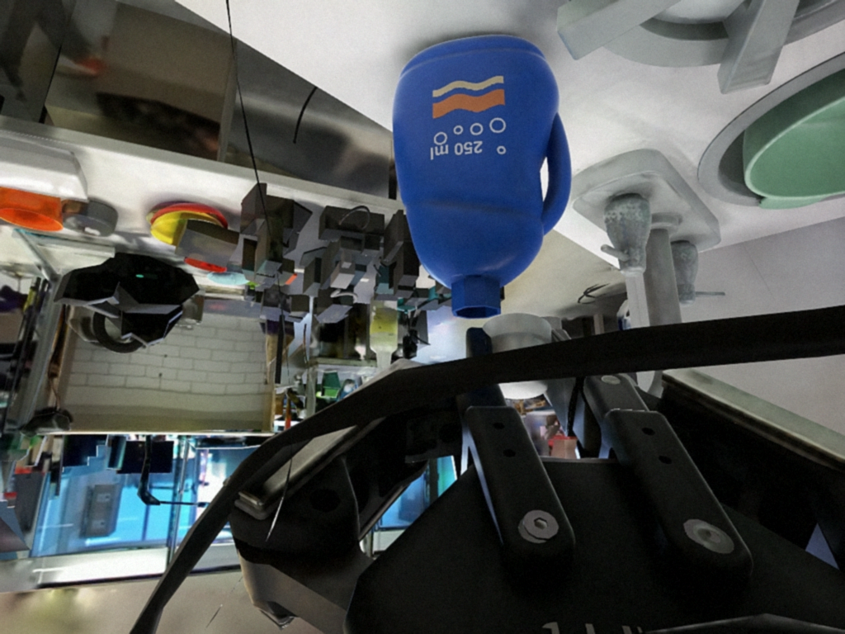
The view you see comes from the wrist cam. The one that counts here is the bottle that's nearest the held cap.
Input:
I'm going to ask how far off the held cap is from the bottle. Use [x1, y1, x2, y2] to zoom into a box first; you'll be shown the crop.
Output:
[420, 260, 620, 460]
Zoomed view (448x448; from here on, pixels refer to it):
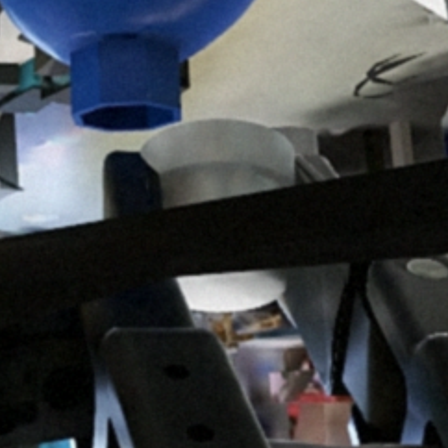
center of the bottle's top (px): (127, 118)
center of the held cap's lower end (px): (215, 155)
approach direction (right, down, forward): [0.00, -0.97, 0.26]
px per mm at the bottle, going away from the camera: 1.6
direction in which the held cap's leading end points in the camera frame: [0.05, -0.86, 0.50]
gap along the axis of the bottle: 8.9 mm
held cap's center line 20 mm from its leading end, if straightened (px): (222, 278)
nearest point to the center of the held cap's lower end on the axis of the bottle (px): (129, 167)
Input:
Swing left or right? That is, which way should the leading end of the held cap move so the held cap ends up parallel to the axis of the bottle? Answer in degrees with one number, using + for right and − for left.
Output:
0
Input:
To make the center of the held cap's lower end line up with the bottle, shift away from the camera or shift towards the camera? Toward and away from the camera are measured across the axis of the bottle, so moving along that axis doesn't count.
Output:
away
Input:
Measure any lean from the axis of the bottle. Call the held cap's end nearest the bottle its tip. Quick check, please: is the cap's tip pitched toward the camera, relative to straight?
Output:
No
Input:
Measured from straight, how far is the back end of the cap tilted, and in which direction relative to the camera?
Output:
15°, toward the camera
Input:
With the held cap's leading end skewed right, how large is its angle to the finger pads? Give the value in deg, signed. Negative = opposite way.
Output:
1
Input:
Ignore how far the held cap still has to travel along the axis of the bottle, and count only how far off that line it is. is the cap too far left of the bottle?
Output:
no
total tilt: 15 deg
